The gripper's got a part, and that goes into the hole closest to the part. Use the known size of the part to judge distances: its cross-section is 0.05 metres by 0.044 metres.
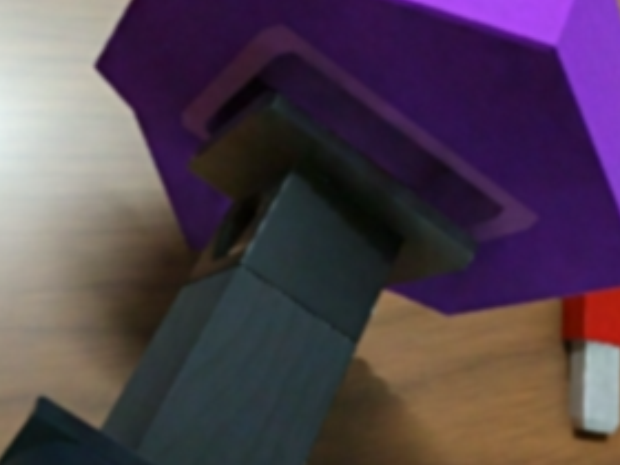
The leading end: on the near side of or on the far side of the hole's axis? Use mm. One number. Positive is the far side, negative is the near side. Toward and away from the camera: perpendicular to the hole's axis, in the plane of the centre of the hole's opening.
5.0
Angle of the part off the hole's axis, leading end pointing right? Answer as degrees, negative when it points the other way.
0
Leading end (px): (328,191)
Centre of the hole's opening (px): (340,165)
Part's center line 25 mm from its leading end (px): (273,296)
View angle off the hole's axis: 62°
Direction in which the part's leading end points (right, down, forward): [0.45, -0.77, 0.46]
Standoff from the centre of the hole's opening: 3.9 mm
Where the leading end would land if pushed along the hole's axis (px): (335,176)
